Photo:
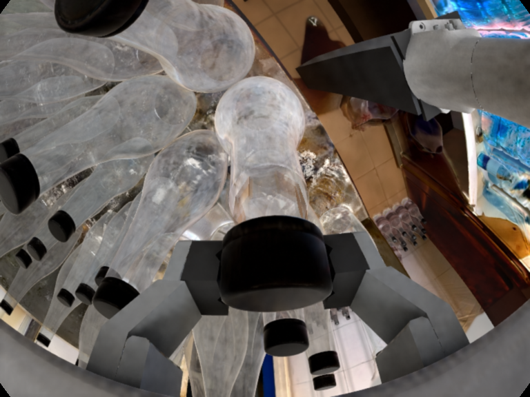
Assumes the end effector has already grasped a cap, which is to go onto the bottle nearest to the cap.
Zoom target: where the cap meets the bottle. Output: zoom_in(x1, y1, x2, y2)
zoom_in(160, 100, 370, 310)
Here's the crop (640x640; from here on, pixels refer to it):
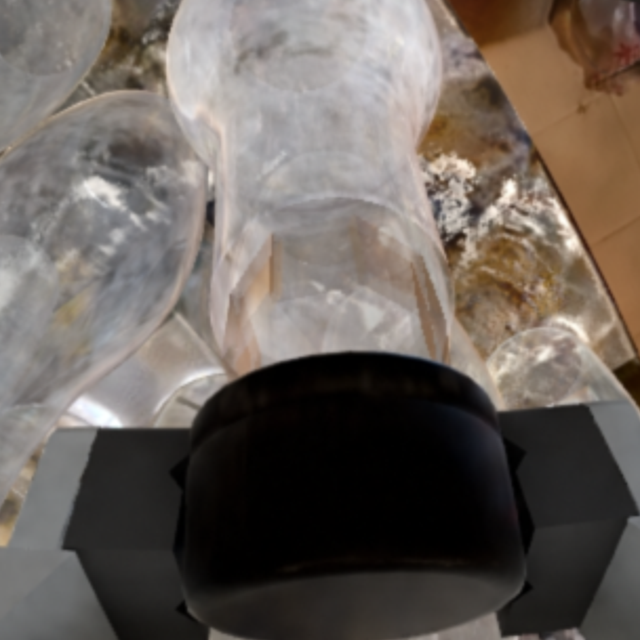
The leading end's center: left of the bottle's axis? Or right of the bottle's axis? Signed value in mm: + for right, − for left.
-0.3
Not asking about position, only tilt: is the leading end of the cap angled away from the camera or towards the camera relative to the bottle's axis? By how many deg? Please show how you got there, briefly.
If it were straight, the cap would be seen about 42° from end-on
It's seen about 61° from end-on
Its back end leans 61 - 42 = 19° away from the camera, so its leading end points towards the camera
Answer: Towards, 19°
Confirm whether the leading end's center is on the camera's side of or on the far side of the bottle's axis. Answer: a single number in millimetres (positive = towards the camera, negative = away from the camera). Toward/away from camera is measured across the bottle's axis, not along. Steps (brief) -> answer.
Leading end at (344, 440), bottle at (340, 376)
Gap along the axis ≈ 6.6 mm
Pushed straight on, it lands at (340, 399)
Its miss has a component of 22.9 px away from the camera
Scale that way ≈ 7.56 px/mm
Offset = 22.9 / 7.56 = 3.0 mm
Answer: -3.0
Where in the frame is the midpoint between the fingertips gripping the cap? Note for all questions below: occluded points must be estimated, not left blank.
(344, 456)
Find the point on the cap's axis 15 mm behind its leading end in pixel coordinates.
(354, 586)
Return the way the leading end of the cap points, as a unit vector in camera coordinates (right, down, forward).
[-0.04, -0.76, 0.65]
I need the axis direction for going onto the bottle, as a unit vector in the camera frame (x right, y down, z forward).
[-0.04, -0.50, 0.87]
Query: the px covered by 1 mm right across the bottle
9.7
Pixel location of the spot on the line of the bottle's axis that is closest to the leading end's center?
(345, 416)
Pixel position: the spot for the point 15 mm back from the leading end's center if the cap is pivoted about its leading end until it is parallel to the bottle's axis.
(356, 560)
